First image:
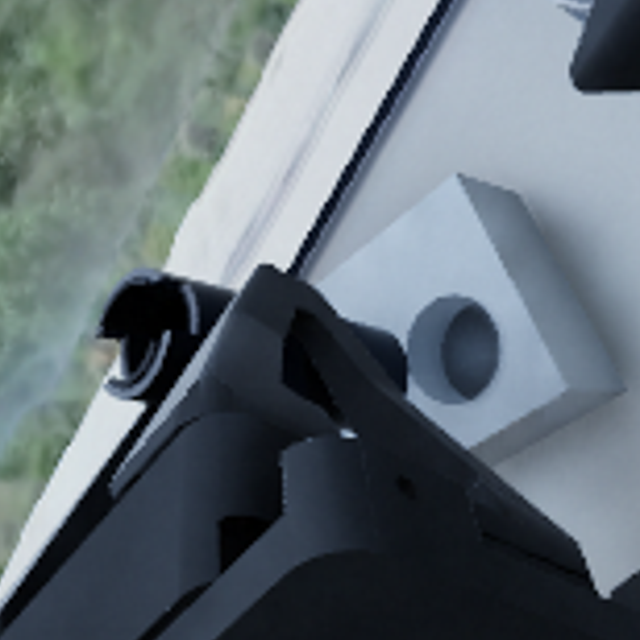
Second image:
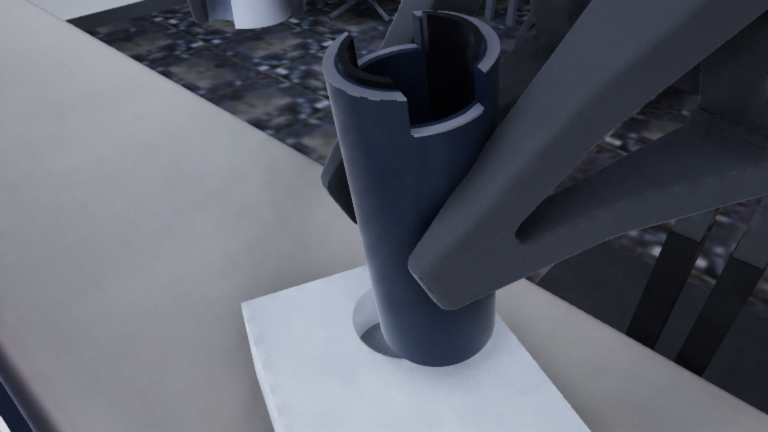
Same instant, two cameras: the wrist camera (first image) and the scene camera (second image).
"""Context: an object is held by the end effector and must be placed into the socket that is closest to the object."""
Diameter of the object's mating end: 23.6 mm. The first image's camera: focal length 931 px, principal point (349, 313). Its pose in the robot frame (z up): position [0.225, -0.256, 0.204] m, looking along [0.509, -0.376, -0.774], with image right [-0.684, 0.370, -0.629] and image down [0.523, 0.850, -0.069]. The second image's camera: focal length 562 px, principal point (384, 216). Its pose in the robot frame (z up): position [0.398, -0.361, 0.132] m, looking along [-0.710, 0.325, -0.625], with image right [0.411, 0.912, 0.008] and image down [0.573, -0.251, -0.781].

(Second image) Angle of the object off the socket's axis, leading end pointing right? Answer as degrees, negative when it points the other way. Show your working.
Leading end at (437, 318)
50 mm back along its center line: (416, 116)
If it were straight, that would be at (459, 98)
The difference has a component of 42.0 px left
At about 6.75 px/mm, that's 42.0 / 6.75 = 6.2 mm
Its back end leans asin(6.2 / 50) = 7° that way, so its leading end points right
Final answer: 7
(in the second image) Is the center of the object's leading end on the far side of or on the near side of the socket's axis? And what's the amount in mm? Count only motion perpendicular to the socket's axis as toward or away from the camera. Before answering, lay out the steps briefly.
The second image: leading end at (437, 318), socket at (403, 316)
The first image: leading end at (370, 381), socket at (451, 349)
Let g be the gap along the axis, d the offset away from the second image's camera, and s the offset to the right in the second image
s ≈ 7.4 mm
In the second image it looks 0.0 mm out along the axis: 0.66 g + 0.75 d - 0.03 s = 0.0
In the first image it looks 17.1 mm out along the axis: 0.54 g - 0.84 d - 0.05 s = 17.1
Solving: g = 13.9 mm, d = -11.9 mm
Final answer: Near side, 11.9 mm
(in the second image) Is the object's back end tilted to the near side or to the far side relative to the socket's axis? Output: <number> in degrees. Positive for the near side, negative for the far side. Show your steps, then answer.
Leading end at (437, 318)
50 mm back along its center line: (416, 116)
If it were straight, that would be at (459, 98)
The difference has a component of 16.6 px to the near side
At about 3.17 px/mm, that's 16.6 / 3.17 = 5.2 mm
Its back end leans asin(5.2 / 50) = 6° that way, so its leading end points to the far side
Final answer: 6
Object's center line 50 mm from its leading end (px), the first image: (181, 342)
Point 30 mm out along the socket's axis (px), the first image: (368, 343)
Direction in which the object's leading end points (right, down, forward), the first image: [0.70, 0.19, 0.69]
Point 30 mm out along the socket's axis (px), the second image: (408, 219)
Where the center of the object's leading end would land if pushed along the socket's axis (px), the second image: (433, 360)
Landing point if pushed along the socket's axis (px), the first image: (407, 381)
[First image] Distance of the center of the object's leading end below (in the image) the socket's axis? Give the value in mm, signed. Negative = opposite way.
7.7
